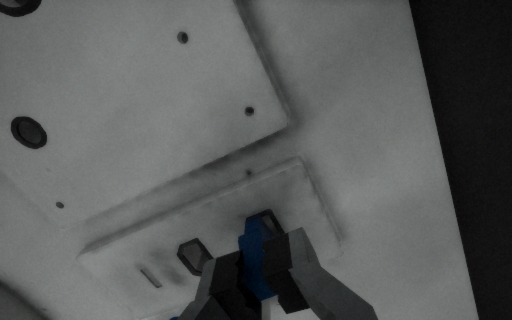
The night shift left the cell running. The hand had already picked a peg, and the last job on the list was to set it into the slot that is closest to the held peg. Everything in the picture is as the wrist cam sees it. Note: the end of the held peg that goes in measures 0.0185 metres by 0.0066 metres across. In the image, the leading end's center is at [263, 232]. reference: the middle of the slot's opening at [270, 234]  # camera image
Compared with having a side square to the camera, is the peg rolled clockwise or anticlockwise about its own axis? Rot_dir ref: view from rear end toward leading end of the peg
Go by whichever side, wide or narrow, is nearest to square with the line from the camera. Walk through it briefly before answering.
Across its leading end, its midline runs from [256, 235] to [270, 229]
Square to the camera, that would run from [255, 232] to [271, 232]
So it's rolled about 30° anticlockwise
=> Anticlockwise
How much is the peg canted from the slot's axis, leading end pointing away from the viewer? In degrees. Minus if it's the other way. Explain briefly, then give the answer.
Leading end at [263, 232]
20 mm back along its center line: [263, 272]
If it were straight, that would be at [262, 271]
The difference has a component of 0.9 px away from the viewer
At about 2.05 px/mm, that's 0.9 / 2.05 = 0.4 mm
Its rear end leans asin(0.4 / 20) = 1° that way, so its leading end points toward the viewer
=> -1
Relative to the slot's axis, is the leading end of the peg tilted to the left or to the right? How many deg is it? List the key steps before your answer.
Leading end at [263, 232]
20 mm back along its center line: [263, 272]
If it were straight, that would be at [262, 271]
The difference has a component of 1.3 px to the right
At about 2.86 px/mm, that's 1.3 / 2.86 = 0.5 mm
Its rear end leans asin(0.5 / 20) = 1° that way, so its leading end points to the left
=> Left, 1°
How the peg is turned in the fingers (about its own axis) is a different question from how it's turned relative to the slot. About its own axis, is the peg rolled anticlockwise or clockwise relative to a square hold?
Anticlockwise
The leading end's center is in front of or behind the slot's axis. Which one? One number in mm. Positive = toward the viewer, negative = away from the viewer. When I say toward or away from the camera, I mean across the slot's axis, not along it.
1.6
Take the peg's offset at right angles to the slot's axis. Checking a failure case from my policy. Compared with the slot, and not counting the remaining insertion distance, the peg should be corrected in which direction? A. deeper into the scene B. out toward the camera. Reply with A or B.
A
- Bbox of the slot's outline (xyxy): [252, 214, 287, 252]
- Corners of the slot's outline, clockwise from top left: [252, 220], [268, 214], [287, 247], [271, 252]
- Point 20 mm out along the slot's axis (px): [270, 273]
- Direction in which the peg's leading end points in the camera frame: [0.02, -0.44, 0.90]
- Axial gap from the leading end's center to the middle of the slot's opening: 0.8 mm
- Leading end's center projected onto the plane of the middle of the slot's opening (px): [263, 231]
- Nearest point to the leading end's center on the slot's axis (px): [270, 235]
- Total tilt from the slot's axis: 2°
